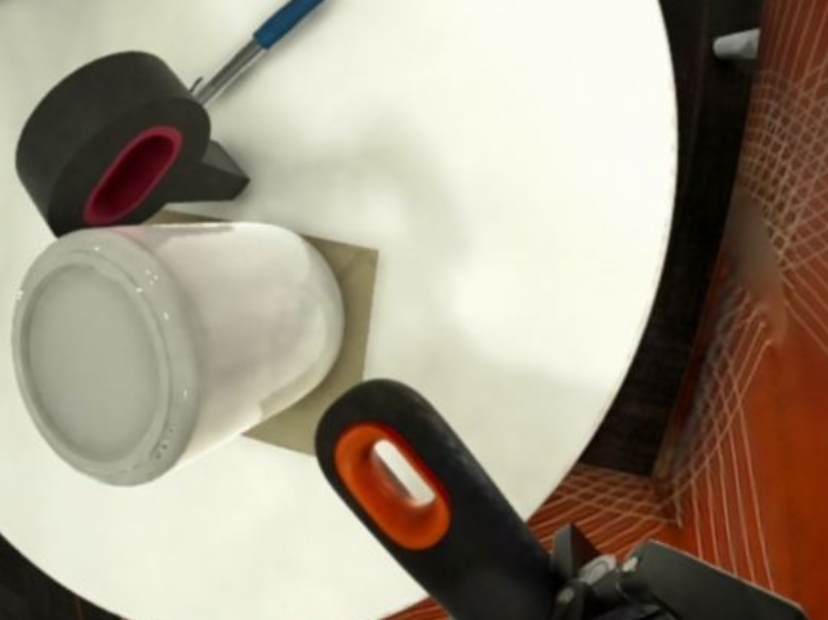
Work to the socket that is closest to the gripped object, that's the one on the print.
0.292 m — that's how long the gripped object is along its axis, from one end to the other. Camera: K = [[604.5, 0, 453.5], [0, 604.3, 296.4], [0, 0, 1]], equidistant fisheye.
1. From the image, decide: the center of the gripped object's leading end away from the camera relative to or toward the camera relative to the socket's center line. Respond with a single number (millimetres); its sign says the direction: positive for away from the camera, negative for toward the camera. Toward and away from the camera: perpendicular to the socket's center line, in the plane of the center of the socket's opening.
-25.7
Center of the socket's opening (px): [133, 177]
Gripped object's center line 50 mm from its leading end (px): [456, 524]
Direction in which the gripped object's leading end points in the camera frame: [-0.67, -0.74, 0.04]
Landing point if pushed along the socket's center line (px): [122, 136]
